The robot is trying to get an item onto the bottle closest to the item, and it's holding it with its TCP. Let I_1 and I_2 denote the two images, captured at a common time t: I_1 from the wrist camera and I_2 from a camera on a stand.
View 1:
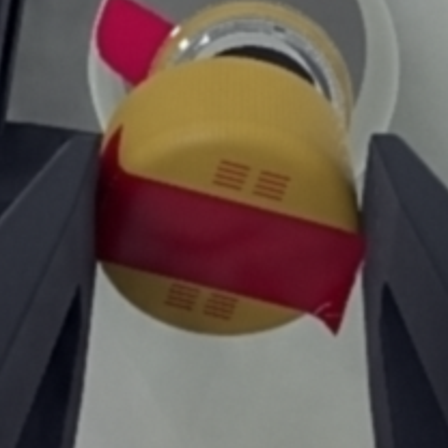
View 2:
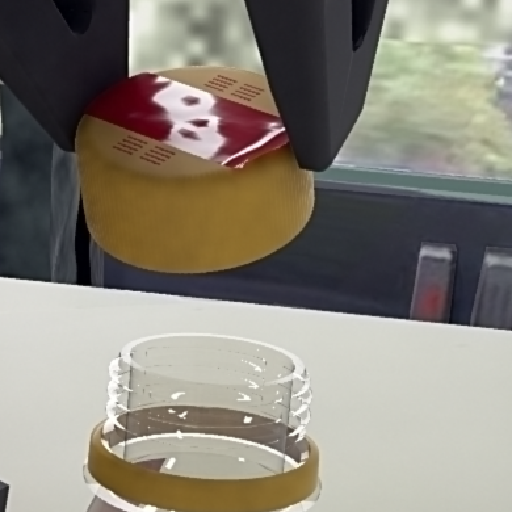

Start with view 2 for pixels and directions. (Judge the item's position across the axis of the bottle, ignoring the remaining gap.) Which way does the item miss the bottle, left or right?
left
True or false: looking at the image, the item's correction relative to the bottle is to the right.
True
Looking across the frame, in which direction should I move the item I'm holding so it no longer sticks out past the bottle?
To the right.
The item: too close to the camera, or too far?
Too far
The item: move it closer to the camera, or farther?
Closer
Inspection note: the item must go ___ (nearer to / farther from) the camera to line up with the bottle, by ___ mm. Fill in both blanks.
Nearer to, 1 mm
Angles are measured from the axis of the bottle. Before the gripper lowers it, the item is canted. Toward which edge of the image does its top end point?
Left
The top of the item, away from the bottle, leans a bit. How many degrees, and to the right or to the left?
8° to the left
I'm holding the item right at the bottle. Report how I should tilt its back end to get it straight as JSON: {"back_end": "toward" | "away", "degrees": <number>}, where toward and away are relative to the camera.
{"back_end": "away", "degrees": 25}
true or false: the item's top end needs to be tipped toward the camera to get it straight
false
